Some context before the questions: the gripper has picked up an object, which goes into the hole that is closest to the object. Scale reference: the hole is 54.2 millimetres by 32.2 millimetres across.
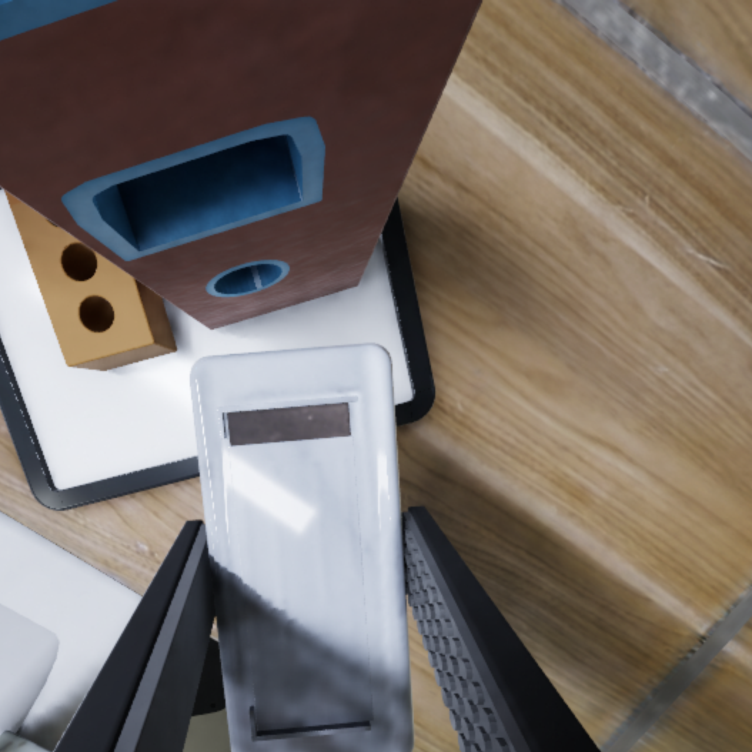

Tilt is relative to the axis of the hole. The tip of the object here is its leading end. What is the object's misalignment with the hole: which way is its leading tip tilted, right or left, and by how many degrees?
Right, 11 degrees
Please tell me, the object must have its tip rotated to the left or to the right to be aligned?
To the left.
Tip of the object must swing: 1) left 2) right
1
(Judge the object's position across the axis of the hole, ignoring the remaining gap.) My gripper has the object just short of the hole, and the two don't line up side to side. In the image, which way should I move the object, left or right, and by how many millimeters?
Left, 10.0 mm
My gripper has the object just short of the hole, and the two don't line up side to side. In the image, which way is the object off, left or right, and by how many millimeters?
Right, 10.0 mm
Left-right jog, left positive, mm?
10.0 mm
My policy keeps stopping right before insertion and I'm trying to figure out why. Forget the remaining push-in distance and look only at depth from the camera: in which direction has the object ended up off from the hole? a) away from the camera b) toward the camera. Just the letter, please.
b
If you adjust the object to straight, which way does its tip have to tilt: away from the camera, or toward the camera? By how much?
Toward the camera, 3 degrees
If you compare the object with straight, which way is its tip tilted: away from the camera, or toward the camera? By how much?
Away from the camera, 3 degrees
